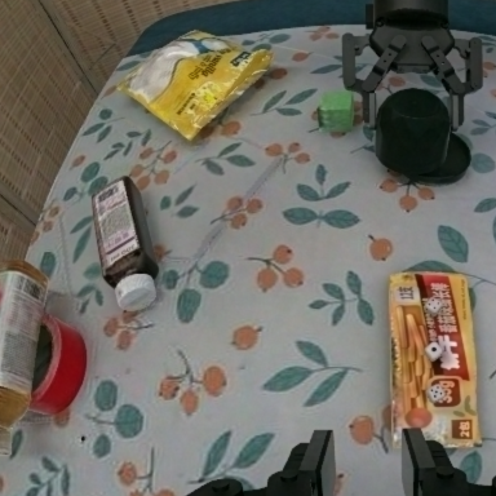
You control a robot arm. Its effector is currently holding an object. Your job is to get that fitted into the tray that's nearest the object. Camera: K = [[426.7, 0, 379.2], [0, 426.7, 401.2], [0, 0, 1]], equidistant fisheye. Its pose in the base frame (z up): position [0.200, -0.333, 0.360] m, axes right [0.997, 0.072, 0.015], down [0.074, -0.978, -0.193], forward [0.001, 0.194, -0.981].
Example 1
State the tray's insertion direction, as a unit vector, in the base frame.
[0.00, 0.00, -1.00]
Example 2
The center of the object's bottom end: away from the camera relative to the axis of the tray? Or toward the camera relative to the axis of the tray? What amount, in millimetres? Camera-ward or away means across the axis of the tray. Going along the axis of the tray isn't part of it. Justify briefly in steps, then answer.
Bottom at (410, 148), tray at (433, 151)
Gap along the axis ≈ 9.0 mm
Pushed straight in, it lands at (410, 154)
Its miss has a component of 6.1 px toward the camera
Scale that way ≈ 0.62 px/mm
Offset = 6.1 / 0.62 = 9.8 mm
So: 9.8 mm toward
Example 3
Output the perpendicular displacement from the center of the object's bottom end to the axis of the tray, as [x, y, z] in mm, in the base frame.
[24.9, 8.1, 0.0]
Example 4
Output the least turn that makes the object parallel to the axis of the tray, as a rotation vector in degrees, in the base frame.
[-2, 0, 0]
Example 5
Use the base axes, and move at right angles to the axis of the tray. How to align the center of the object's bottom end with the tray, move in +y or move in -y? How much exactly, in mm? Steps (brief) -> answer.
Move right ≈ 24.3 mm, along [1.00, -0.07, 0.00]
Move away from the camera ≈ 9.9 mm, along [0.07, 1.00, 0.00]
y: 24.3 × -0.07 + 9.9 × 1.0 = 8.2 mm
So: 8.2 mm +y
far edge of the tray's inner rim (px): (436, 128)
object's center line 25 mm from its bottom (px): (412, 132)
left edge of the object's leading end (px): (374, 144)
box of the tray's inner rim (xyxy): [396, 128, 468, 177]
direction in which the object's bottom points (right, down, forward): [-0.01, 0.16, 0.99]
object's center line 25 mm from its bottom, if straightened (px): (412, 132)
